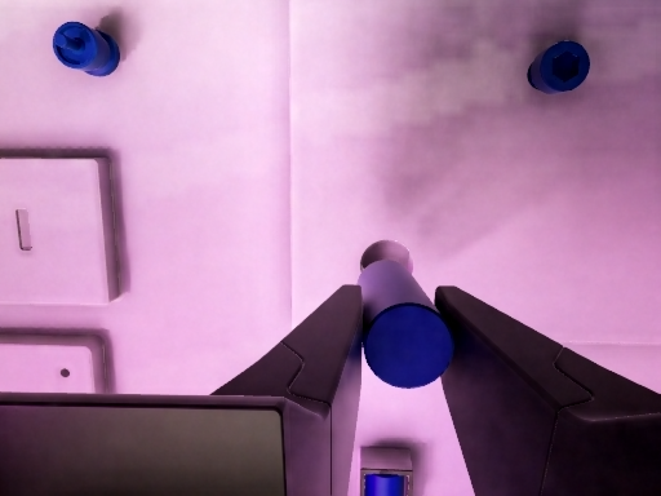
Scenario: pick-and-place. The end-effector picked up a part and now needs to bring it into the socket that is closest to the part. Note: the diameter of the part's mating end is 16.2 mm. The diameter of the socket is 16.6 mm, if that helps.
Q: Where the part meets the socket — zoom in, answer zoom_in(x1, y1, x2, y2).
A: zoom_in(270, 150, 500, 380)
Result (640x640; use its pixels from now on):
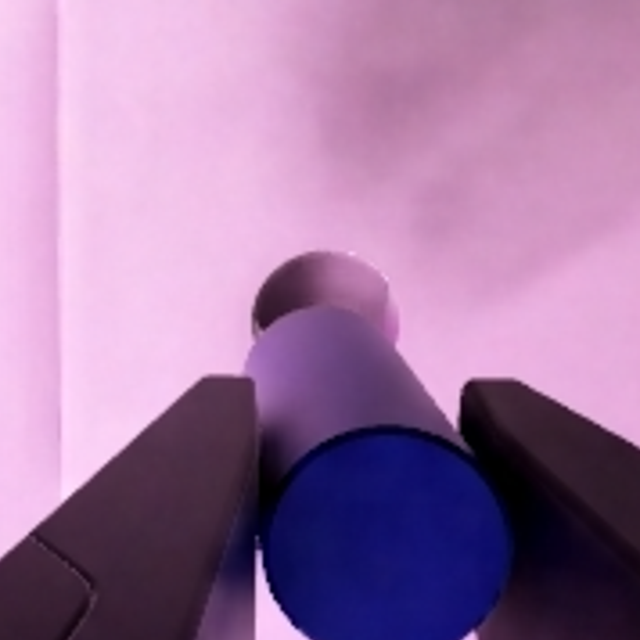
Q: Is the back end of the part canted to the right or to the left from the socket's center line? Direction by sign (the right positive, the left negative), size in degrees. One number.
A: 1
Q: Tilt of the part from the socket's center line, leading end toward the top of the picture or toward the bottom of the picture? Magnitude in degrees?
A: Down, 3°
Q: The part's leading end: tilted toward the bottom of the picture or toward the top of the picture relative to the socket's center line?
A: Down
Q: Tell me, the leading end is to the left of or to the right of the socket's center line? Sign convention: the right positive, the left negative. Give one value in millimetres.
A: -2
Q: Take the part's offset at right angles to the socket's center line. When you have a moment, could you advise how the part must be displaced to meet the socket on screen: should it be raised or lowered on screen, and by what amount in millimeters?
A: Raised, 1 mm
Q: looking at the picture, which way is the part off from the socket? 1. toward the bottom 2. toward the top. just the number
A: 1
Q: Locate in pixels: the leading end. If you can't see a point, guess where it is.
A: [322, 385]
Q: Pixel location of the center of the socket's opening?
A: [325, 322]
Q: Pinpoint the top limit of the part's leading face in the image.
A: [323, 305]
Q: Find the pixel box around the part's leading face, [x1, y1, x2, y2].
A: [241, 305, 403, 463]
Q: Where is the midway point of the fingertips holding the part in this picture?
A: [341, 442]
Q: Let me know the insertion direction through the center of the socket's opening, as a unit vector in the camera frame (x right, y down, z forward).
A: [0.05, -0.19, 0.98]
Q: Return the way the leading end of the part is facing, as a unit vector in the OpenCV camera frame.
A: [0.04, -0.14, 0.99]
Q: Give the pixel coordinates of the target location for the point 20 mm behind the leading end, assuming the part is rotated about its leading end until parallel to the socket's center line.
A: [335, 450]
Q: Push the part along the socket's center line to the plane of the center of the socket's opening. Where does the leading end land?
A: [311, 331]
